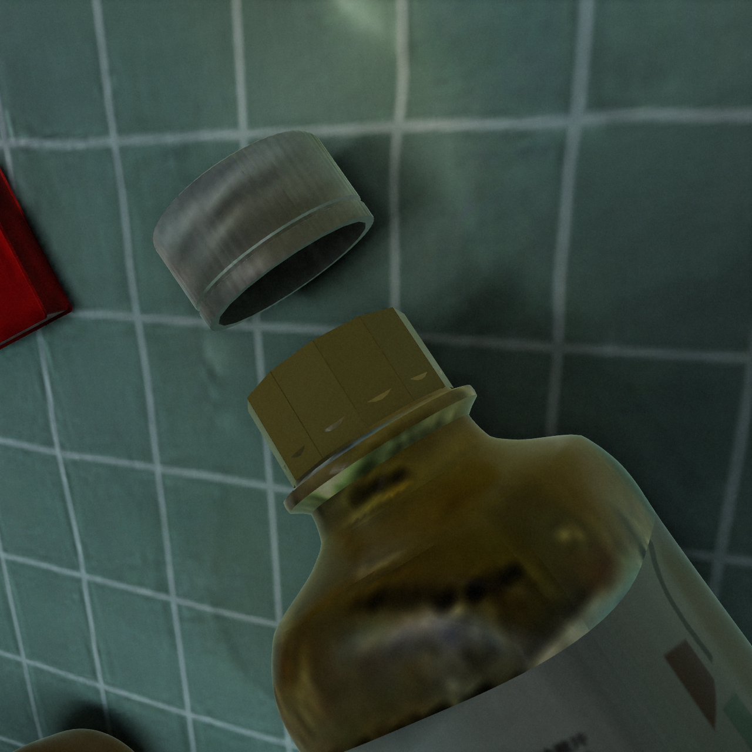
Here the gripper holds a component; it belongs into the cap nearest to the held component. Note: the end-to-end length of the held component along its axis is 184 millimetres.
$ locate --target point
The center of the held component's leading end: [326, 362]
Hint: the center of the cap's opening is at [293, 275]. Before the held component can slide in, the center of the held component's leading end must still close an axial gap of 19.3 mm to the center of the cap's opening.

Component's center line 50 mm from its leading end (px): [469, 590]
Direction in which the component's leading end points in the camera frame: [-0.53, -0.83, 0.19]
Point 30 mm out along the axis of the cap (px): [374, 392]
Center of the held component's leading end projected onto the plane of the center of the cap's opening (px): [269, 280]
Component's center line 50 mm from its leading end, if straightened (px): [471, 570]
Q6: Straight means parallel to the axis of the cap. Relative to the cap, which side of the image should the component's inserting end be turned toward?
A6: Left
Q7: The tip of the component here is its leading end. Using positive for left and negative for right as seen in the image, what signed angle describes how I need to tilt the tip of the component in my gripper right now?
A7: 3°
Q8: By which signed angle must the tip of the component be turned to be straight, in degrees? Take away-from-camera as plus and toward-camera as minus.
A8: -13°
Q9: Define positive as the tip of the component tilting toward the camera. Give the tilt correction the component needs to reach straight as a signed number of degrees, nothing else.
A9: 13
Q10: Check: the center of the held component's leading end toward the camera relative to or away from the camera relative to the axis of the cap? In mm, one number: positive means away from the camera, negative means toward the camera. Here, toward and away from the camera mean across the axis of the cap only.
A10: -10.6
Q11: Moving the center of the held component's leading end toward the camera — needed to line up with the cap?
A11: No
